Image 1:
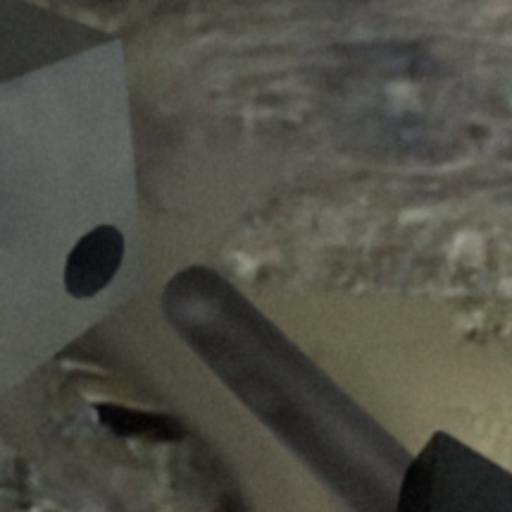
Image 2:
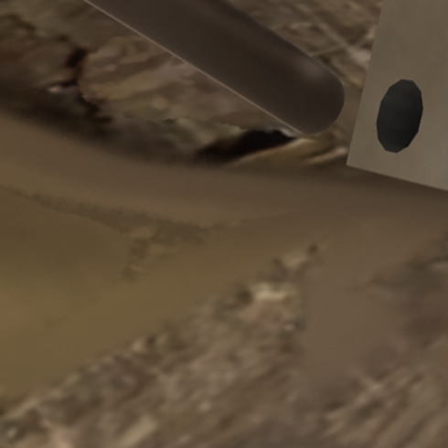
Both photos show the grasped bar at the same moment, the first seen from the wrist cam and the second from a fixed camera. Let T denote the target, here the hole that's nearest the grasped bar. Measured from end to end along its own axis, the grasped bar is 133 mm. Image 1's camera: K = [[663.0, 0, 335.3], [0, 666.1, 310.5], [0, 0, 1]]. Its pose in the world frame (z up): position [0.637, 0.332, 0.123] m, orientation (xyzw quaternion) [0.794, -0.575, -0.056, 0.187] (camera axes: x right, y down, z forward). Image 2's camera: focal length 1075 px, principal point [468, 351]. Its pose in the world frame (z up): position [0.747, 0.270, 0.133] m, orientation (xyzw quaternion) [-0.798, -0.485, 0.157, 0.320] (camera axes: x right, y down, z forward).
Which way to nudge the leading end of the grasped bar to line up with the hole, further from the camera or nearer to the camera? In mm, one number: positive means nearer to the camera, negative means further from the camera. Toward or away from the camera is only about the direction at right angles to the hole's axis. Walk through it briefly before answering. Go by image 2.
Image 2: leading end at [333, 112], hole at [399, 116]
Image 1: leading end at [178, 284], hole at [95, 262]
Let g be the gap along the axis, d the offset away from image 2's camera, and s the offset downward in image 2
s ≈ 2.8 mm
In image 2 it looks 11.3 mm out along the axis: 0.78 g + 0.62 d - 0.01 s = 11.3
In image 1 it looks -3.1 mm across the axis (down is positive): 0.66 d - 0.75 s = -3.1
Solving: g = 15.7 mm, d = -1.5 mm
Final answer: -1.5

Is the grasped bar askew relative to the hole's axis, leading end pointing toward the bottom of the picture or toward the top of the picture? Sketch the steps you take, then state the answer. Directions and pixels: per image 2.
Leading end at [333, 112]
30 mm back along its center line: [191, 25]
If it were straight, that would be at [184, 70]
The difference has a component of 45.5 px toward the top of the picture
At about 6.36 px/mm, that's 45.5 / 6.36 = 7.2 mm
Its tail end leans asin(7.2 / 30) = 14° that way, so its leading end points toward the bottom of the picture
Final answer: Down

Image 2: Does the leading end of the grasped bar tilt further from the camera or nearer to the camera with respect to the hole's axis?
Nearer
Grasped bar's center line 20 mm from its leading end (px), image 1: [256, 359]
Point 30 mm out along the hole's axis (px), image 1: [237, 337]
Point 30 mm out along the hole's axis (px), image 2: [266, 76]
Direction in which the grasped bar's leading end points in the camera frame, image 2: [0.68, 0.33, 0.66]
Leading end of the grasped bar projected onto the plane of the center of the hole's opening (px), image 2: [400, 131]
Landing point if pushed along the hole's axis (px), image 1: [106, 247]
